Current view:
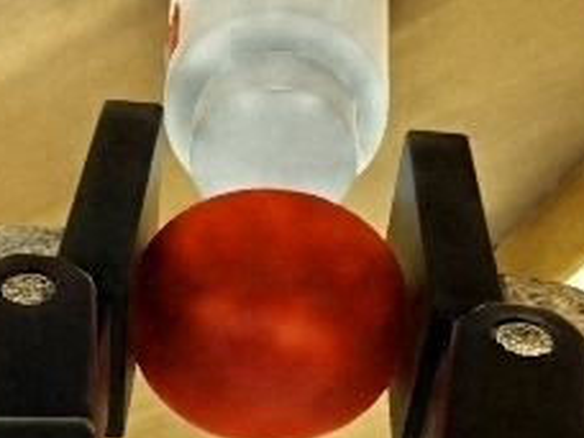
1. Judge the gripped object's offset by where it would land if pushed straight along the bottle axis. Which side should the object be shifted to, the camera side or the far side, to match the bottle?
The far side, 3 mm.
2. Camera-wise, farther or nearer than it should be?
Nearer
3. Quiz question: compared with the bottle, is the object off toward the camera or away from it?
Toward it
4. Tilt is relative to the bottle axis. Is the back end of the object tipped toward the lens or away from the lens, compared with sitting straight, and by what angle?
Toward the lens, 2.7°
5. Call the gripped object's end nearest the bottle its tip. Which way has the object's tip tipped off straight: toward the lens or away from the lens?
Away from the lens, by 2.7°.
